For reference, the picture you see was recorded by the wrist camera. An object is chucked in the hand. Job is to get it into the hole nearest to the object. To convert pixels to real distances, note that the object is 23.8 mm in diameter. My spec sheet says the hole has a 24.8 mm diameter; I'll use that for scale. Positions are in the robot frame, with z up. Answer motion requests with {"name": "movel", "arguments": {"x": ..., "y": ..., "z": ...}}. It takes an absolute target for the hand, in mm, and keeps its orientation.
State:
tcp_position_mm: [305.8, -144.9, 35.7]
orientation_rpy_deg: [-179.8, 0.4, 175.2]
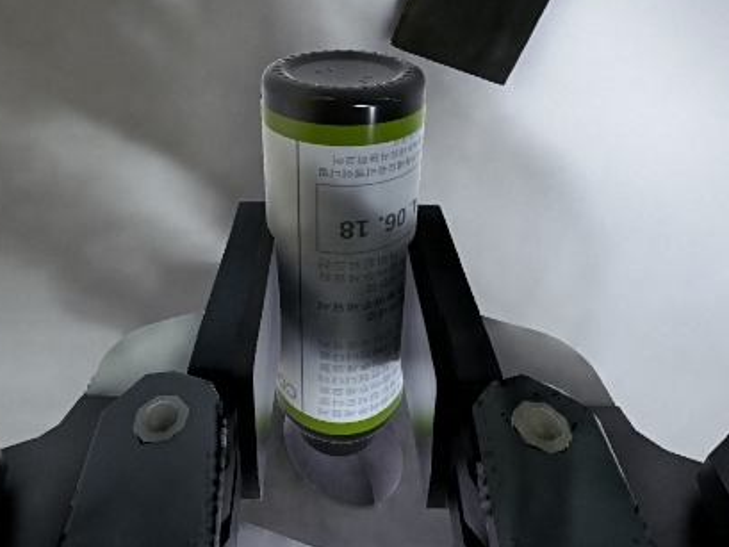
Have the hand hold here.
{"name": "movel", "arguments": {"x": 305.8, "y": -144.9, "z": 35.7}}

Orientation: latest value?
[-179.8, 0.4, 175.2]
